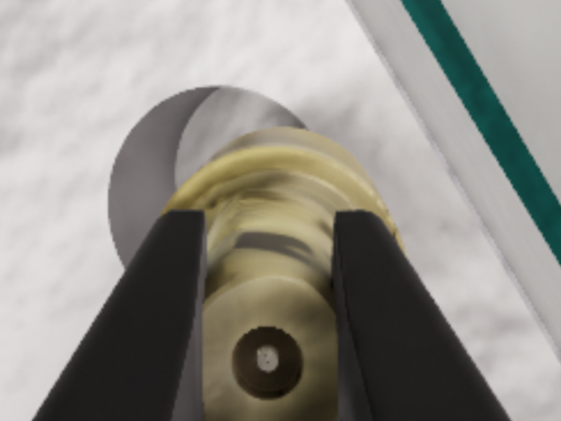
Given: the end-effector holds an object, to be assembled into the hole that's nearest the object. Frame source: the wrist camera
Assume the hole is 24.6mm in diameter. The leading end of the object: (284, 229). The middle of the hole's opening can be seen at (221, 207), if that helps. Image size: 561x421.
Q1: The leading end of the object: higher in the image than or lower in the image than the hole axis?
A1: lower

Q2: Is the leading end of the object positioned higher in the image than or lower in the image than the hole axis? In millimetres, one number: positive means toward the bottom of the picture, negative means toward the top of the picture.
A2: 1

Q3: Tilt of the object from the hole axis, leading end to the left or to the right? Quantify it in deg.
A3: left, 10°

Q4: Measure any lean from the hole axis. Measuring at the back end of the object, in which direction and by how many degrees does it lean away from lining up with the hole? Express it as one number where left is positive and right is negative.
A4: -10°

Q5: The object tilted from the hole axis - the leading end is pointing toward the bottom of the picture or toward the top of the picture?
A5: up

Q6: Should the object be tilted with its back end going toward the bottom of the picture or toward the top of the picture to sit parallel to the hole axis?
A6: up

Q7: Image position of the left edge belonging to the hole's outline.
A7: (105, 203)

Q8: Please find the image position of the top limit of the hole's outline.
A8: (221, 84)

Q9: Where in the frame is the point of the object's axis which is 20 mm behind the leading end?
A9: (276, 284)

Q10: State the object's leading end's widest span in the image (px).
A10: 210 px

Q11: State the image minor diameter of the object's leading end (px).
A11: 201 px

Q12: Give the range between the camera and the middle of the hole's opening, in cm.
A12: 15.0 cm

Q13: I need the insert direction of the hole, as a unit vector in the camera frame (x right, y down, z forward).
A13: [0.23, 0.09, 0.97]

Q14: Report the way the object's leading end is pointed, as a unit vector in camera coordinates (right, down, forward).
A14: [0.05, 0.03, 1.00]

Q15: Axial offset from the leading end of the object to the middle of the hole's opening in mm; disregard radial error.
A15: 4 mm

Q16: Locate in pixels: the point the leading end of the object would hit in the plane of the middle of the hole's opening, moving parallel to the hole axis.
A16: (293, 223)

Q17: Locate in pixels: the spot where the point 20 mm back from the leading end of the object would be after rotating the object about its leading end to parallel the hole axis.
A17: (234, 268)
